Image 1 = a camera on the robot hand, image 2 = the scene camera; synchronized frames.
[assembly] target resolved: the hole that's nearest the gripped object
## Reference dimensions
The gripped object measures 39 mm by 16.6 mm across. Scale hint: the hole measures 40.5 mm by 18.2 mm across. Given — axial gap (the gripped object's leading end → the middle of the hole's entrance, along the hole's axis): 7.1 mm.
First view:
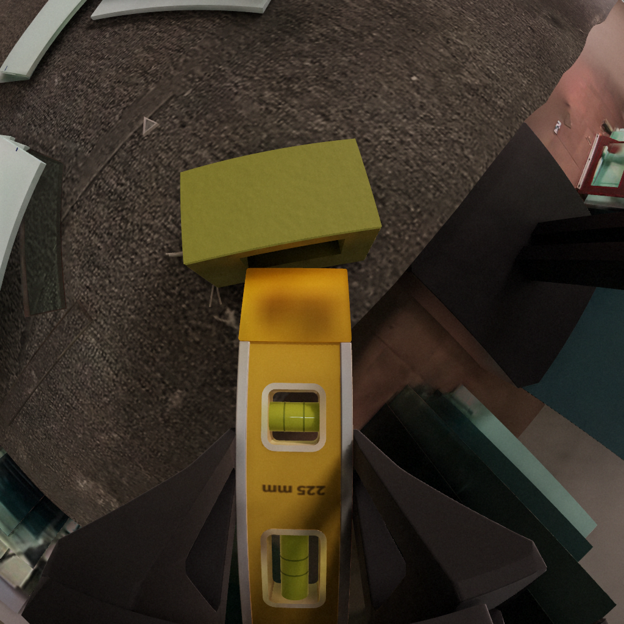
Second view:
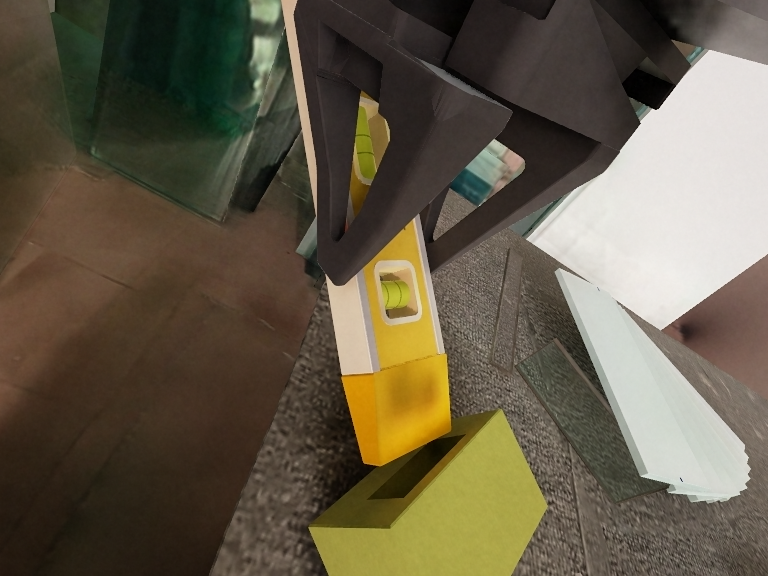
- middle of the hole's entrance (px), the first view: (293, 255)
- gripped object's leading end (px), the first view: (296, 272)
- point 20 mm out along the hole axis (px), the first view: (302, 303)
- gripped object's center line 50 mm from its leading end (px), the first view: (294, 401)
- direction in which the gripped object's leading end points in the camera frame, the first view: [0.00, -0.95, 0.31]
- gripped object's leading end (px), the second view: (410, 446)
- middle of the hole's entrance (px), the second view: (419, 464)
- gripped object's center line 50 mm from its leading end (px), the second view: (386, 309)
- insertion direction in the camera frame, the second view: [0.42, 0.90, -0.08]
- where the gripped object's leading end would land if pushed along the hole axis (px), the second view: (419, 465)
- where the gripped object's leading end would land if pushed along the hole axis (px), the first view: (293, 255)
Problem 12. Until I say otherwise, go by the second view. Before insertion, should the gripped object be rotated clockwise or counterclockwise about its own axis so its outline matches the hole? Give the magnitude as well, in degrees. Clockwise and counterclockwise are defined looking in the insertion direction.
counterclockwise, 3°
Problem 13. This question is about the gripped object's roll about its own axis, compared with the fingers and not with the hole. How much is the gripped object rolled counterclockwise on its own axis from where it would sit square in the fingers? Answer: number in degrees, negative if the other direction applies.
2
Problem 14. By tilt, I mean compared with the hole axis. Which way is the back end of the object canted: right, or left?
It's canted right.
